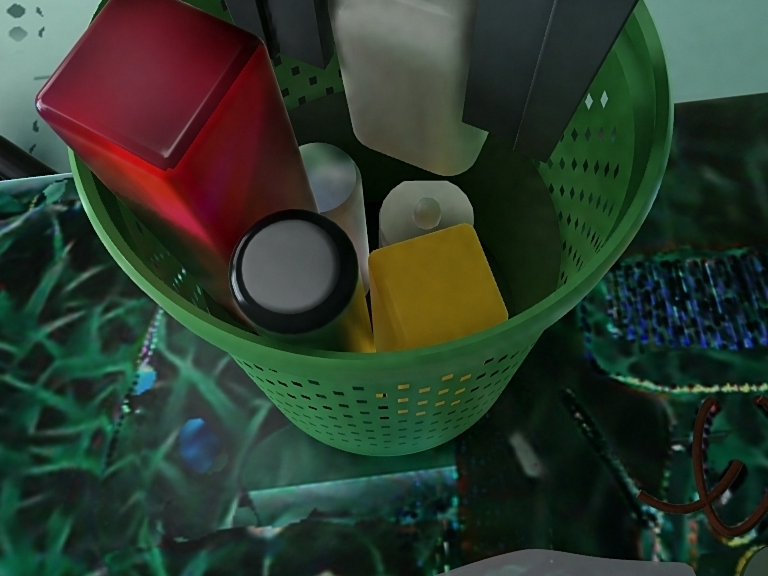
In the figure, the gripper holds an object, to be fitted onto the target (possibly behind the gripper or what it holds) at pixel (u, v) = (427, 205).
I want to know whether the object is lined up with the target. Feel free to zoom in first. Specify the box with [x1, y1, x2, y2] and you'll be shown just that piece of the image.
[220, 0, 600, 380]
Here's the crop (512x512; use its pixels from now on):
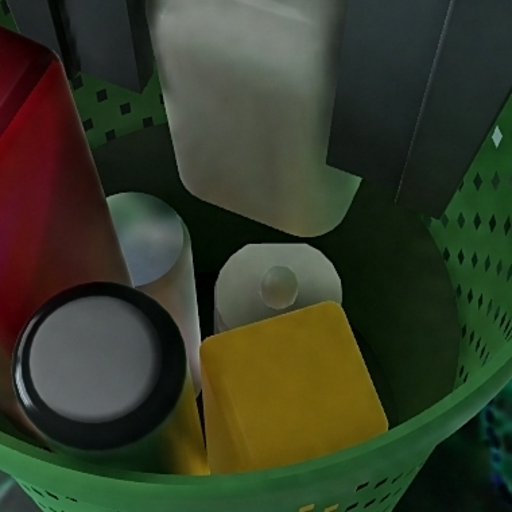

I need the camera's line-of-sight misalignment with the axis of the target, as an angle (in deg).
27 degrees

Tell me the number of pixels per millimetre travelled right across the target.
6.4

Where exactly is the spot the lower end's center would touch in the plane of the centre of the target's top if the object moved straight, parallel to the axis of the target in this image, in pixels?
x=271, y=283

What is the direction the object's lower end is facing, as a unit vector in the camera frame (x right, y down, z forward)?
[0.06, 0.28, 0.96]

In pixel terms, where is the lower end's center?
x=279, y=148

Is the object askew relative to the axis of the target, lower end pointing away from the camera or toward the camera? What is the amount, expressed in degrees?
Away, 4 degrees

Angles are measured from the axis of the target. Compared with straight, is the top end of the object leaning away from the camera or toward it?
Toward

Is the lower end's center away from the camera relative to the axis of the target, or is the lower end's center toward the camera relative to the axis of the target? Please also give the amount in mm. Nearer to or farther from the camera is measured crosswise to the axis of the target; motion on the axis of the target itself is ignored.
Toward, 1.3 mm

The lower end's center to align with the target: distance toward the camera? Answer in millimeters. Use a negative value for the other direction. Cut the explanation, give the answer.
-1.3

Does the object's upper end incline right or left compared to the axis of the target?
Left

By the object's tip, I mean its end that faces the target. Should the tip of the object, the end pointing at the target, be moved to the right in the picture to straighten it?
No

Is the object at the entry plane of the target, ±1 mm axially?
No

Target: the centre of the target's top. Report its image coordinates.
x=279, y=276

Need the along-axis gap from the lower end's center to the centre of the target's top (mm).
36.5 mm
